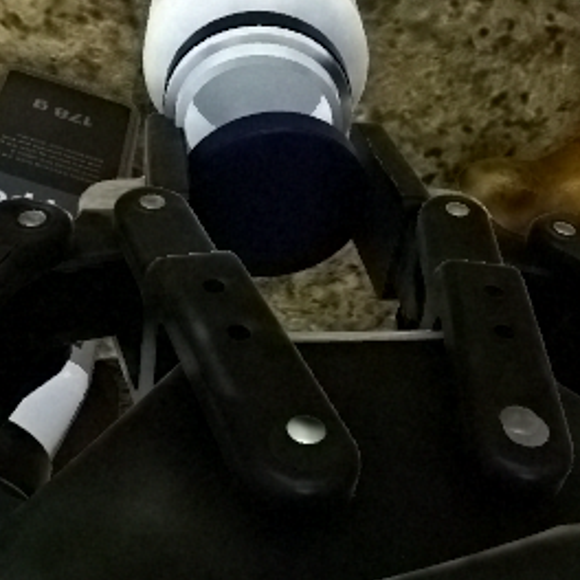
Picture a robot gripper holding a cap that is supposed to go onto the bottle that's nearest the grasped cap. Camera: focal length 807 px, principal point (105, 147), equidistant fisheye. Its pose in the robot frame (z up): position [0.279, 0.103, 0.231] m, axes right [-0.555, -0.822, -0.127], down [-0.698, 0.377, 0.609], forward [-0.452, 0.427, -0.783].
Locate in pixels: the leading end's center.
(269, 189)
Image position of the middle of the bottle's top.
(258, 127)
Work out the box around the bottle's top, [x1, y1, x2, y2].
[174, 54, 342, 191]
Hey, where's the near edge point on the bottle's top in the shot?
(254, 54)
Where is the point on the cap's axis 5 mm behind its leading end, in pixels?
(273, 205)
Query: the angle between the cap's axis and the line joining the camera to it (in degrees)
40
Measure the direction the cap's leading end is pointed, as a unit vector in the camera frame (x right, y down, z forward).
[0.03, -0.59, 0.80]
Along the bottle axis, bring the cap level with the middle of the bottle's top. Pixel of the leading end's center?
(269, 178)
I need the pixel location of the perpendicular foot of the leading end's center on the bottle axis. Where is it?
(259, 138)
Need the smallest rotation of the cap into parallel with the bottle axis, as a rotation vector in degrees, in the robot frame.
[-5, 2, 0]
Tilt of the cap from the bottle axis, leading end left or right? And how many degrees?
5 deg left
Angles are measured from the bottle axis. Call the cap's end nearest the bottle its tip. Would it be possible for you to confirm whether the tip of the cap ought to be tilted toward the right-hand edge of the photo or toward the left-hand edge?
It ought to be tilted toward the right-hand edge.
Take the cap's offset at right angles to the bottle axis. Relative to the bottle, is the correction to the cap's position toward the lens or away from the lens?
Toward the lens
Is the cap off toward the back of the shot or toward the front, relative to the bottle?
Toward the back
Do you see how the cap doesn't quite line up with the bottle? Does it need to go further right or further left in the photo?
It needs to go further left.
